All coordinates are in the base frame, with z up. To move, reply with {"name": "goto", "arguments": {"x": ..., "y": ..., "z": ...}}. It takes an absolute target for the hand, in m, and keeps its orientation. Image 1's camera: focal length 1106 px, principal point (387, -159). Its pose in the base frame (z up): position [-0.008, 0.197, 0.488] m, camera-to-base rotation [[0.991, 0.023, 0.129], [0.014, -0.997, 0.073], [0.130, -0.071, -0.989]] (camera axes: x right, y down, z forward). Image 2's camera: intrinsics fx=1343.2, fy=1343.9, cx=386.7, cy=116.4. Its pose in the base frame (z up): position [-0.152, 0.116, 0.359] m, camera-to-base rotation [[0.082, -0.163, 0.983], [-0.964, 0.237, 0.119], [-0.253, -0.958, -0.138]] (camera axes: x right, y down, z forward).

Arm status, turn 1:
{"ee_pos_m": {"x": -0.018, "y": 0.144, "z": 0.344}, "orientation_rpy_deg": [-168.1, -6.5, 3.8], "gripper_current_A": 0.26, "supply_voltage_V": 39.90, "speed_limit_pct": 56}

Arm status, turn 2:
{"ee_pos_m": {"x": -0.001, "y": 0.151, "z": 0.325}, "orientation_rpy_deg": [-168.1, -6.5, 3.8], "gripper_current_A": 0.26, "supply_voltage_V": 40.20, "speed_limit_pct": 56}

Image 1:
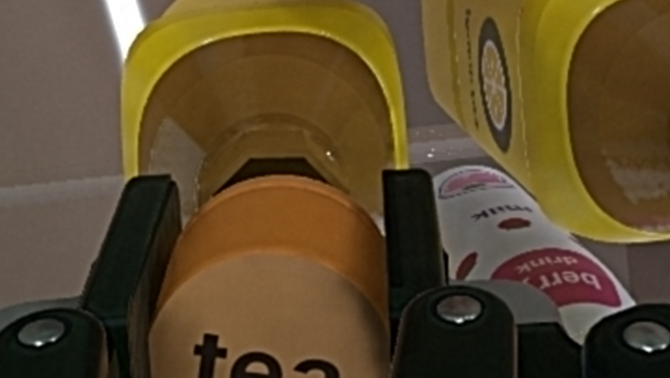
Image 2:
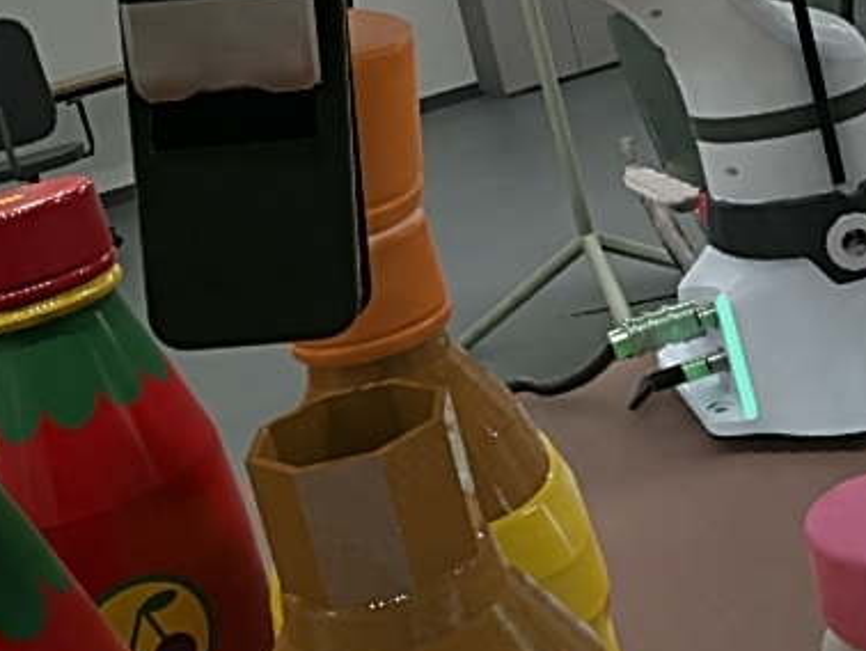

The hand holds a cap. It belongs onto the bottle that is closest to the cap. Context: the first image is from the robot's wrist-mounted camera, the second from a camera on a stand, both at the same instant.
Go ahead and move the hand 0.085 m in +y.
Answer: {"name": "goto", "arguments": {"x": -0.001, "y": 0.236, "z": 0.325}}
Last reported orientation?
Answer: [-168.1, -6.5, 3.8]
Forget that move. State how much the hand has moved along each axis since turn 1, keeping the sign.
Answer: {"x": 0.017, "y": 0.007, "z": -0.019}
